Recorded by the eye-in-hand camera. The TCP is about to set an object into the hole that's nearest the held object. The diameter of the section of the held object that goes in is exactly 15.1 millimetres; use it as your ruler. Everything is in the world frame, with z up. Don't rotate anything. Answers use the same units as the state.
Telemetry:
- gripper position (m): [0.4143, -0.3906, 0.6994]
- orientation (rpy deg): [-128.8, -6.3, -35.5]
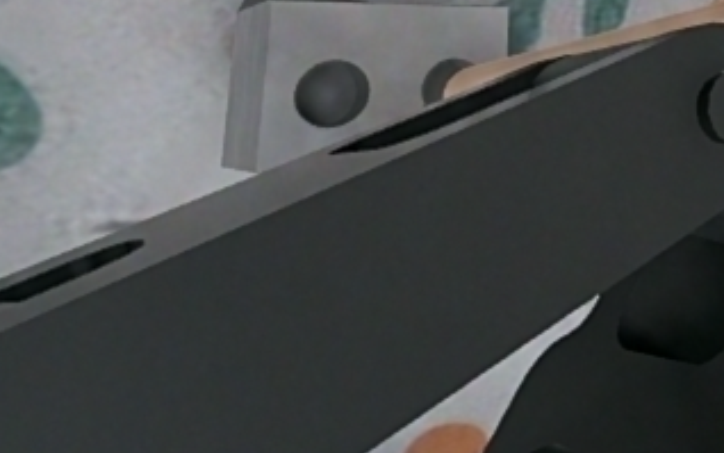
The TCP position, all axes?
[0.4143, -0.3906, 0.6994]

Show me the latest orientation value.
[-128.8, -6.3, -35.5]

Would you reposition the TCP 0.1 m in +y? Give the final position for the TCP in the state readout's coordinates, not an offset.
[0.4143, -0.2906, 0.6994]
